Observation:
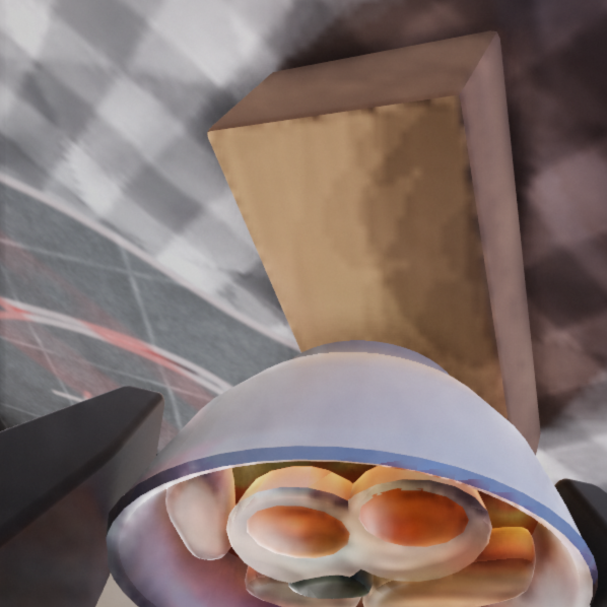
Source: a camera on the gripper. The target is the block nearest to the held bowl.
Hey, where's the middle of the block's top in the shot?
[391, 356]

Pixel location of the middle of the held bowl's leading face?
[366, 405]

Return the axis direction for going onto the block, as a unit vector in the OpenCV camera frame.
[0.34, -0.62, 0.70]

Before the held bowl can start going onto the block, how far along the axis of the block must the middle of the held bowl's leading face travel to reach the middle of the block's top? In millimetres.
7.5 mm

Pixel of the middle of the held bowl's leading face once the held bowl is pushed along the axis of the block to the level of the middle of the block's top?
[389, 356]

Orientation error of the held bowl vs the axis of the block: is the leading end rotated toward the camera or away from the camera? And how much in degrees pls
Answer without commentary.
6° away

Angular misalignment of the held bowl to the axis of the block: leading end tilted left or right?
Left

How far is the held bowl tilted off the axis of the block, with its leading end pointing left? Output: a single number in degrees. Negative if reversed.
16

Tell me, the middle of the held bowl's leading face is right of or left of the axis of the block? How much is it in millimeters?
0.2 mm left

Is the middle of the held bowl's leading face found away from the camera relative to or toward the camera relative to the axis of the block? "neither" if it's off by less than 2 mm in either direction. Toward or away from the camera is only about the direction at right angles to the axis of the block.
neither
